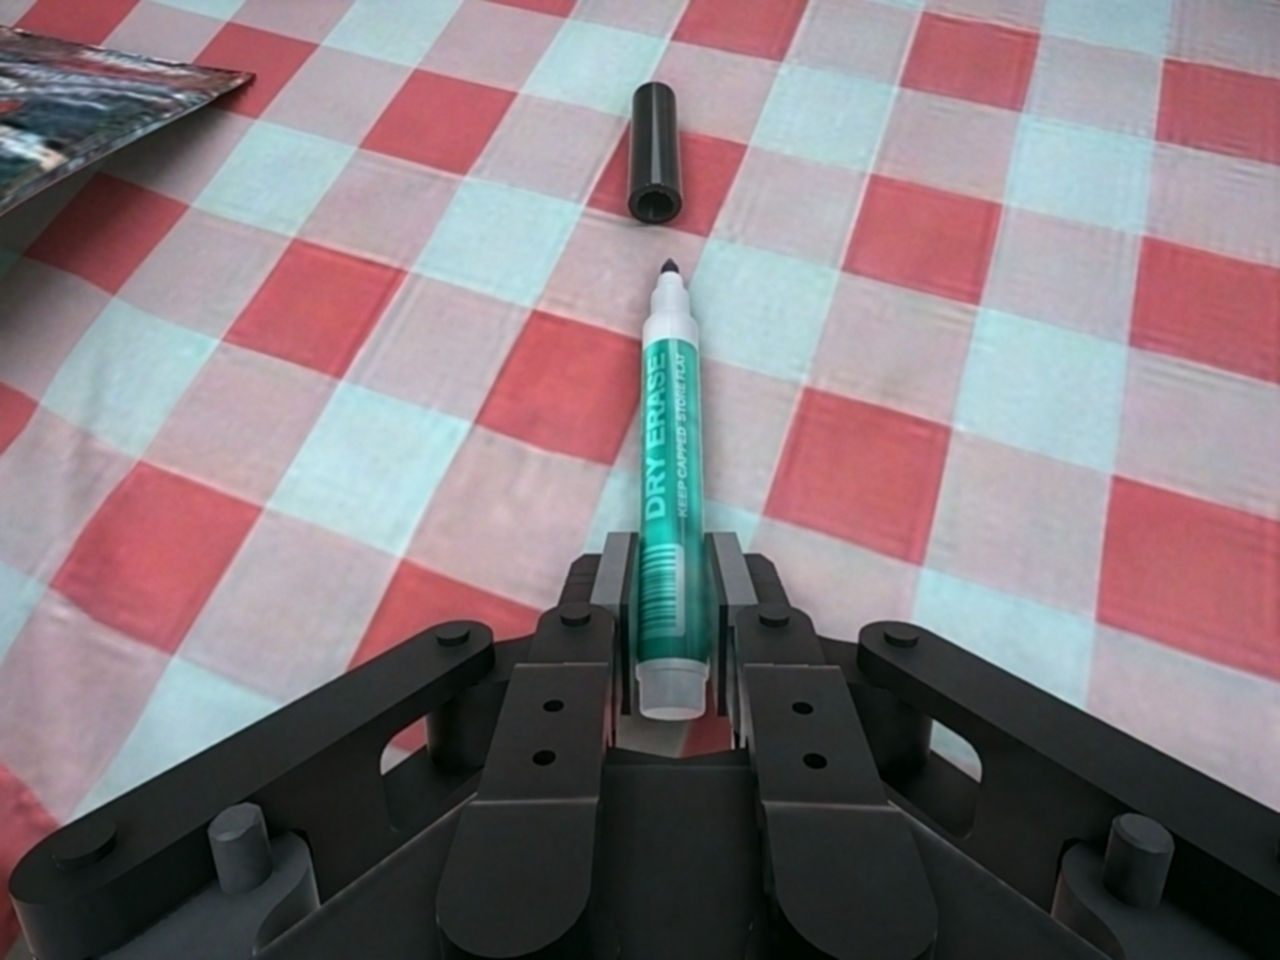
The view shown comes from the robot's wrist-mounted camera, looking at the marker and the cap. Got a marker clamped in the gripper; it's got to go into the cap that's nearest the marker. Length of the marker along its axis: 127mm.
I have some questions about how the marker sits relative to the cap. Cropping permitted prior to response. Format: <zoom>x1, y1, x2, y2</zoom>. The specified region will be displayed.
<zoom>570, 170, 760, 360</zoom>
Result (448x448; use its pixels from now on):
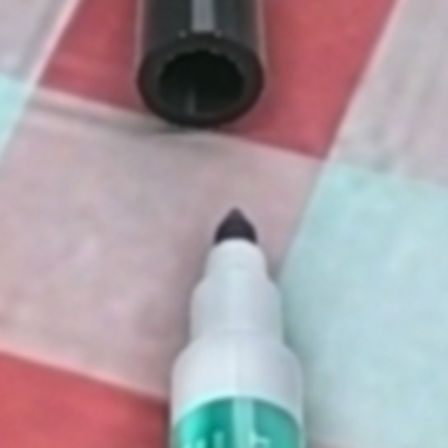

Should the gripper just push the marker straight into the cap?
No. Swing the marker's tail end 7.3 deg to the far side, pivoting on its leading end. Shift the marker 4 mm left and 2 mm to the near side. Then slide it straight in.

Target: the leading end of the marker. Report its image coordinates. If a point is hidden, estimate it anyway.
(235, 211)

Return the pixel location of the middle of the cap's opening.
(200, 84)

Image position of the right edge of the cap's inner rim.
(244, 82)

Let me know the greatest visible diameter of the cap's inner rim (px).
87 px

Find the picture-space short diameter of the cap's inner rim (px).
65 px

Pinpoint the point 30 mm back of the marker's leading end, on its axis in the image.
(236, 398)

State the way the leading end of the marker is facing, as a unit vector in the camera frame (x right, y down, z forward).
[0.02, -0.86, 0.50]

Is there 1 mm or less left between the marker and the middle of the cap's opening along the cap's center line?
No

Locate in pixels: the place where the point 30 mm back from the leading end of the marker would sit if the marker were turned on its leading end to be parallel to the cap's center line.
(238, 418)

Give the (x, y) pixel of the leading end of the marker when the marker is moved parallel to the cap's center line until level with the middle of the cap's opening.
(233, 96)
